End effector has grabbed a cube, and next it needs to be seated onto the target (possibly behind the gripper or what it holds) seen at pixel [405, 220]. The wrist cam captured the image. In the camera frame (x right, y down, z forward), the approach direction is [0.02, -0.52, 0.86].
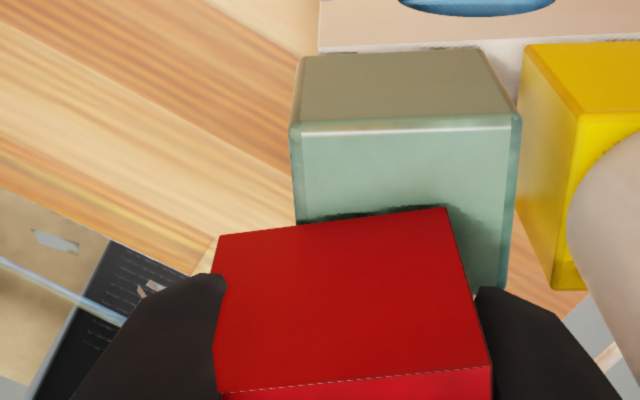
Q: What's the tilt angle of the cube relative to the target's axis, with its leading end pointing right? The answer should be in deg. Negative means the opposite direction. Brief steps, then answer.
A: Leading end at (345, 301)
10 mm back along its center line: (346, 350)
If it were straight, that would be at (346, 350)
The difference has a component of 0.4 px right
At about 7.56 px/mm, that's 0.4 / 7.56 = 0.1 mm
Its back end leans asin(0.1 / 10) = 1° that way, so its leading end points left
=> -1
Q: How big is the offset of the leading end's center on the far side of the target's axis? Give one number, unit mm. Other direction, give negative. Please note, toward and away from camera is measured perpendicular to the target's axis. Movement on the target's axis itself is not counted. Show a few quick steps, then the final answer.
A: Leading end at (345, 301), target at (405, 220)
Gap along the axis ≈ 1.5 mm
Pushed straight on, it lands at (344, 294)
Its miss has a component of 69.0 px away from the camera
Scale that way ≈ 5.72 px/mm
Offset = 69.0 / 5.72 = 12.1 mm
=> 12.1
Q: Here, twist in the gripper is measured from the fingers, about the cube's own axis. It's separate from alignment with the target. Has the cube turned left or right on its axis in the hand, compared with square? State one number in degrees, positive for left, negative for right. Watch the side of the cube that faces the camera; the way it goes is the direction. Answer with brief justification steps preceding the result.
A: Across its leading end, its midline runs from (240, 313) to (452, 289)
Square in the fingers, that would run from (238, 297) to (451, 305)
So it's rolled about 11° left
=> 11
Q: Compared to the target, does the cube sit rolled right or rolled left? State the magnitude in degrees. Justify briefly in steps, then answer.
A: Across its leading end, its midline runs from (240, 313) to (452, 289)
Matched to the target, that would run from (239, 305) to (452, 297)
So it's rolled about 6° left
=> Left, 6°
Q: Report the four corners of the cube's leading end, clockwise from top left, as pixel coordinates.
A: (218, 234), (446, 205), (457, 360), (260, 381)
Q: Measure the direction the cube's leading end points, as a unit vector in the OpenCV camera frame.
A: [0.01, -0.52, 0.85]
